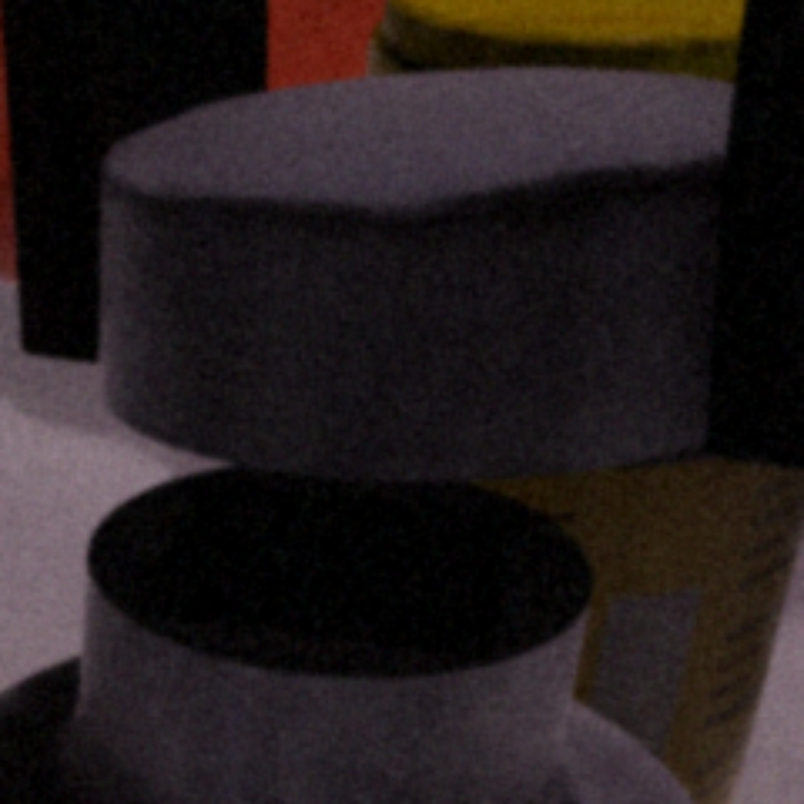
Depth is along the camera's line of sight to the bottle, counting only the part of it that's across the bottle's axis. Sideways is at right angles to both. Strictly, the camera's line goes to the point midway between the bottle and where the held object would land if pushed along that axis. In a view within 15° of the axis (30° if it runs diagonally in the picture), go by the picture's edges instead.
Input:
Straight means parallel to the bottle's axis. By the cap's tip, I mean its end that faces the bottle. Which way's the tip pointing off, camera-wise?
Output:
Toward the camera.
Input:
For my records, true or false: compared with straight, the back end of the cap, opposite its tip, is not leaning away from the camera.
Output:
False
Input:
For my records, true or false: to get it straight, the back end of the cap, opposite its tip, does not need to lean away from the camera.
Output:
True
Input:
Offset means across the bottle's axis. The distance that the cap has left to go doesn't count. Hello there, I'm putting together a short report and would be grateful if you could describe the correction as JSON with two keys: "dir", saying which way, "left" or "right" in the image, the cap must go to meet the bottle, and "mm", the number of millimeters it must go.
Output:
{"dir": "left", "mm": 4.0}
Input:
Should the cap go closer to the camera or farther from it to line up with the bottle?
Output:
Closer
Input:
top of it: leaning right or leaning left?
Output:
left
